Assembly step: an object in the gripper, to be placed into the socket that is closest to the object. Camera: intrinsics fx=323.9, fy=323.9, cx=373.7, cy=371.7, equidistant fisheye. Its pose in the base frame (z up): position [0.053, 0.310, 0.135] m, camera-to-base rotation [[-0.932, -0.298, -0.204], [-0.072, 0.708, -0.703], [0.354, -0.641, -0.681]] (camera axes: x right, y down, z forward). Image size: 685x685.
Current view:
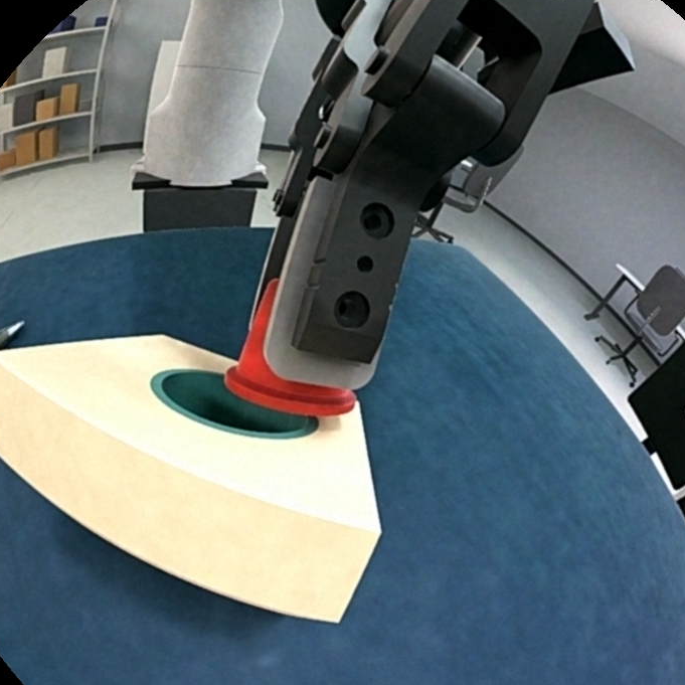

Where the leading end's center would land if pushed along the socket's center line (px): (285, 408)
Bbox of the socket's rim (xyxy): [161, 372, 308, 433]
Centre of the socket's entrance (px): (235, 398)
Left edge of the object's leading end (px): (225, 378)
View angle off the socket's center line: 72.6°
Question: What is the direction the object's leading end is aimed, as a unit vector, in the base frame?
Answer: [-0.09, 0.60, -0.80]
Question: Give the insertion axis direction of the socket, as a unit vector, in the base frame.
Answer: [0.00, 0.62, -0.79]
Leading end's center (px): (290, 391)
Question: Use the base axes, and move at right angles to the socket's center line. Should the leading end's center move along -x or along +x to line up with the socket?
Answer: +x
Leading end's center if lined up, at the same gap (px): (240, 380)
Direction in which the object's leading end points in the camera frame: [-0.25, 0.96, 0.14]
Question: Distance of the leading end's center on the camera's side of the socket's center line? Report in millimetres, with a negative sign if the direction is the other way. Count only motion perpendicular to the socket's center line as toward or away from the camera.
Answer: -2.8
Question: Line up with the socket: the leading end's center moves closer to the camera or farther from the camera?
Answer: Closer
